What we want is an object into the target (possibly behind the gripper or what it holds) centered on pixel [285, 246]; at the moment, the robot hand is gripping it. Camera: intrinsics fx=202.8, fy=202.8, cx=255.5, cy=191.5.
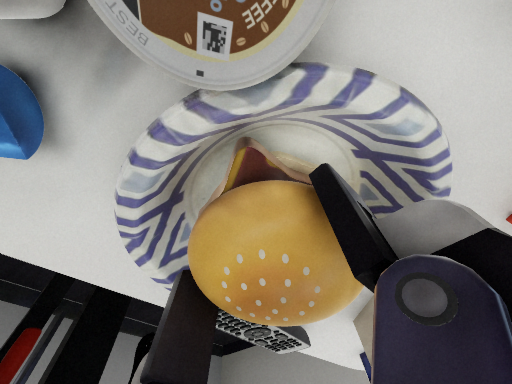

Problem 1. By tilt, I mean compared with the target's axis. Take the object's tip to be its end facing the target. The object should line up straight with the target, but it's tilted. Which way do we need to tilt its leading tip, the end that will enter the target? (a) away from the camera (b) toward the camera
b
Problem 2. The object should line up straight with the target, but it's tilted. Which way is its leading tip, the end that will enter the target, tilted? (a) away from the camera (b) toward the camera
a
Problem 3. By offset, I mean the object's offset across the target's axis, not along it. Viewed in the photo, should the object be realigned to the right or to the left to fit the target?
Right
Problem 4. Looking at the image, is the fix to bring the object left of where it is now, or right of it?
The fix is to bring it right.
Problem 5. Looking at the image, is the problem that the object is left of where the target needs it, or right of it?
It's left of it.
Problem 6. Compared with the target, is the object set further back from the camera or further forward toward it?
Further forward
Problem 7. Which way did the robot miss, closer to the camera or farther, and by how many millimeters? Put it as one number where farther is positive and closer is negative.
-8.9 mm
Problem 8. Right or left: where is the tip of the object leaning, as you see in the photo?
right
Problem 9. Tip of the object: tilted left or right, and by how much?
Right by 6°
